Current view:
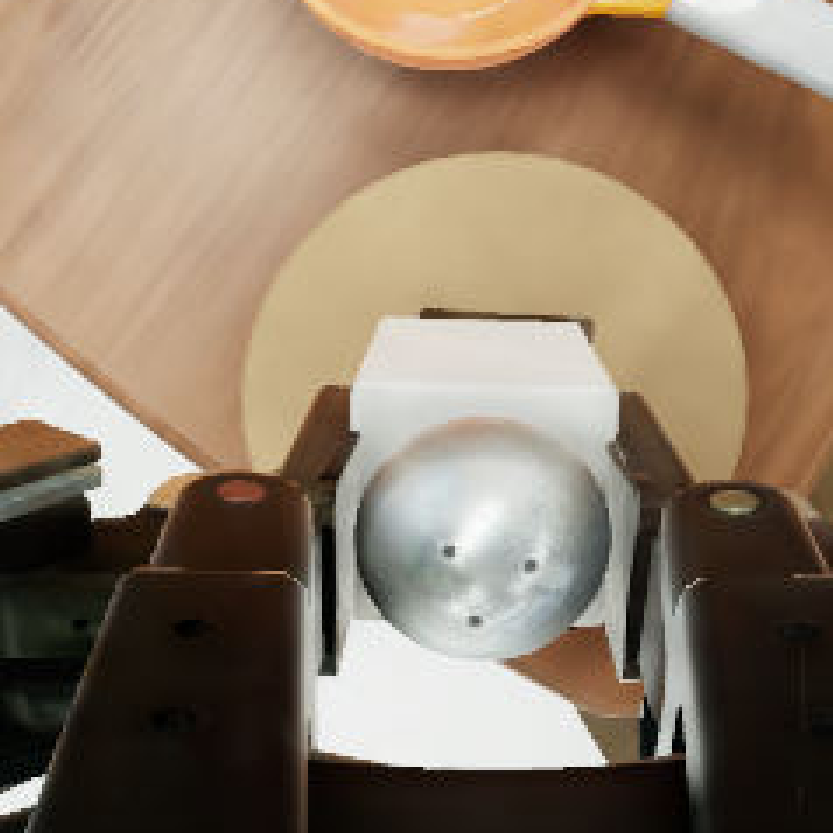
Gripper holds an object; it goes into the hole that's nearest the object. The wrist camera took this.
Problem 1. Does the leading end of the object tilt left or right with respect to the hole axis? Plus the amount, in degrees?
1° right
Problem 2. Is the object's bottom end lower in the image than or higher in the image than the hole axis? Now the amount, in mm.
0.4 mm lower
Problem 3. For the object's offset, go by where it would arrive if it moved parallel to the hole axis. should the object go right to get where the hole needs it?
yes
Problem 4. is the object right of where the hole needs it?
no
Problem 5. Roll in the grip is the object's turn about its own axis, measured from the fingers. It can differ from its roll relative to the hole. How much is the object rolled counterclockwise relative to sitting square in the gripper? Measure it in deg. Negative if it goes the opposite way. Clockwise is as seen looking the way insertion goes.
0
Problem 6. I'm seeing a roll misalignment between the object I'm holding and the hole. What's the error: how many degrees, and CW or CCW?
2° CCW
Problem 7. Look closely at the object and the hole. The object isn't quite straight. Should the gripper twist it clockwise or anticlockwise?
clockwise
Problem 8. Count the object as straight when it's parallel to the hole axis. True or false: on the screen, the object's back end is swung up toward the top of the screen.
False
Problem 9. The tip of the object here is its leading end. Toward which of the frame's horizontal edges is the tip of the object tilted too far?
Toward the top edge
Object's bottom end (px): [476, 418]
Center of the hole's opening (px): [498, 402]
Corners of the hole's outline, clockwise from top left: [414, 306], [594, 317], [582, 495], [400, 484]
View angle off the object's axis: 11°
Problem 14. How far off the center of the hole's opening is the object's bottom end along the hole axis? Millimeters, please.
Hard to tell from nearly end-on: roughly 9 to 29 mm. A look from the side would help.
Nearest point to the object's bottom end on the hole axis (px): [505, 415]
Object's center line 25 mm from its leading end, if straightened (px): [481, 436]
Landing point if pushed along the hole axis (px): [473, 404]
